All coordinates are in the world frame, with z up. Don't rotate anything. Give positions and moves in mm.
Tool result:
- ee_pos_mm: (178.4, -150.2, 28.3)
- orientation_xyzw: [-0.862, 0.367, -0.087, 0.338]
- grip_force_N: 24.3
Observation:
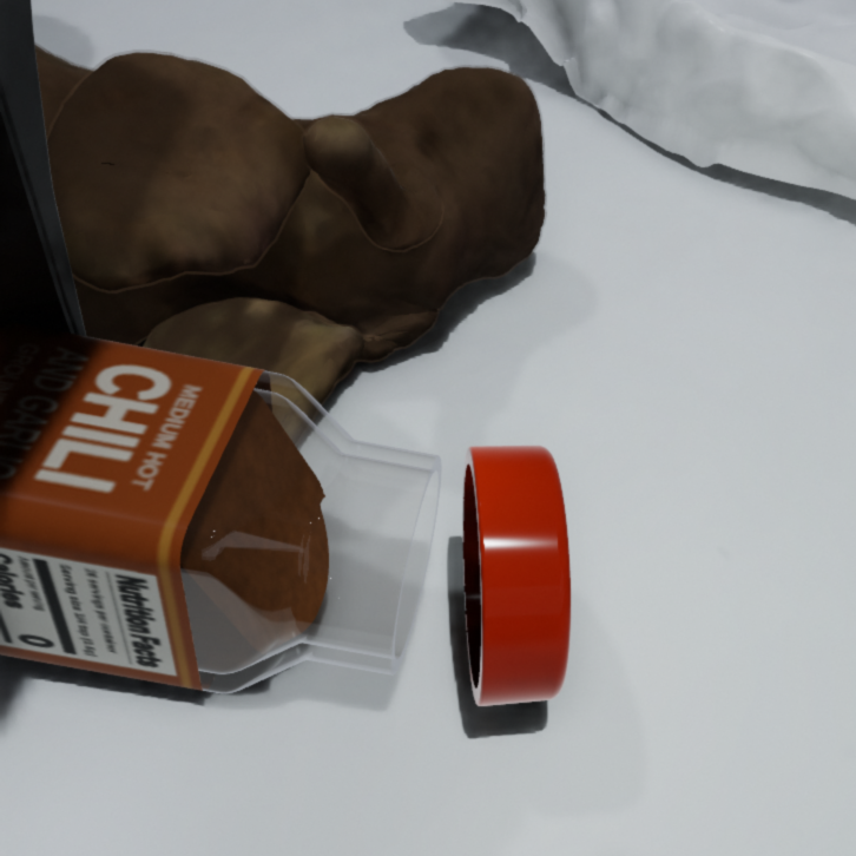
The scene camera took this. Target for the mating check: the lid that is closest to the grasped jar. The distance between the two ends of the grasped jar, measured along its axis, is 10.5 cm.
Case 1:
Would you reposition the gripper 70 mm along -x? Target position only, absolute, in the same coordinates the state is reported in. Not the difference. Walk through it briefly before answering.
Now at (178.4, -150.2, 28.3)
Move by (-70.0, 0.0, 0.0)
x: 178.4 - 70.0 = 108.4
y: -150.2 + 0.0 = -150.2
z: 28.3 + 0.0 = 28.3
Answer: (108.4, -150.2, 28.3)
